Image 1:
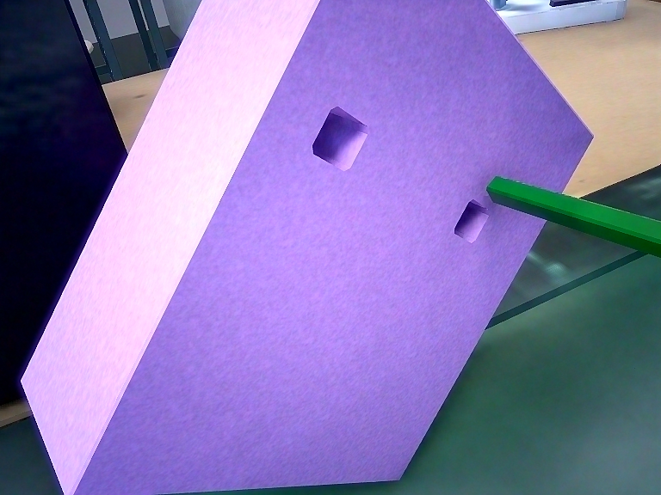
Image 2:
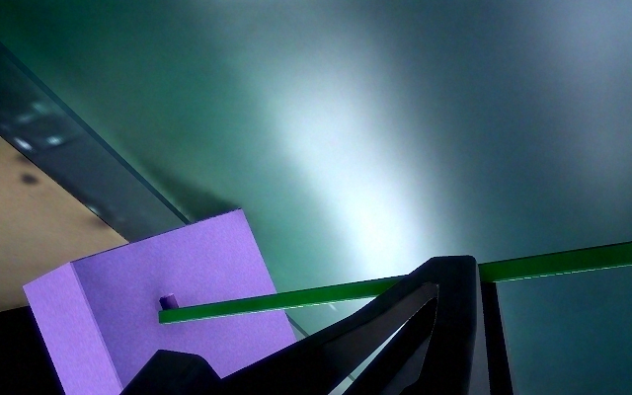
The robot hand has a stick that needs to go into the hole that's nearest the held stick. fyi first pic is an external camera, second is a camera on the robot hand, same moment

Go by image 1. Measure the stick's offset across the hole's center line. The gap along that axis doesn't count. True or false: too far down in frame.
False
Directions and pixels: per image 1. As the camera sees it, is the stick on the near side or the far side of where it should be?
the near side
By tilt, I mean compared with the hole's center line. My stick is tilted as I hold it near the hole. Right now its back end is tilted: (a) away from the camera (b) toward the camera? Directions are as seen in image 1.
b
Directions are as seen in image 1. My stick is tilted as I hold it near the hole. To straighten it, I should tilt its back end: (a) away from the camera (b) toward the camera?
a
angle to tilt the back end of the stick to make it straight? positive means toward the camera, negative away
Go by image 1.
-8°
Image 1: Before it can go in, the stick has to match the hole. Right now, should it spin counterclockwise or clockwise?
counterclockwise
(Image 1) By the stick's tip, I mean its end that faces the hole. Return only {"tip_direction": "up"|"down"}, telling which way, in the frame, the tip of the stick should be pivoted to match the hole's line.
{"tip_direction": "up"}
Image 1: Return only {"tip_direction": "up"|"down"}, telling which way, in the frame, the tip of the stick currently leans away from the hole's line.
{"tip_direction": "down"}
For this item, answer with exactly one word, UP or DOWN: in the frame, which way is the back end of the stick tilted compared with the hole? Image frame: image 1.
UP
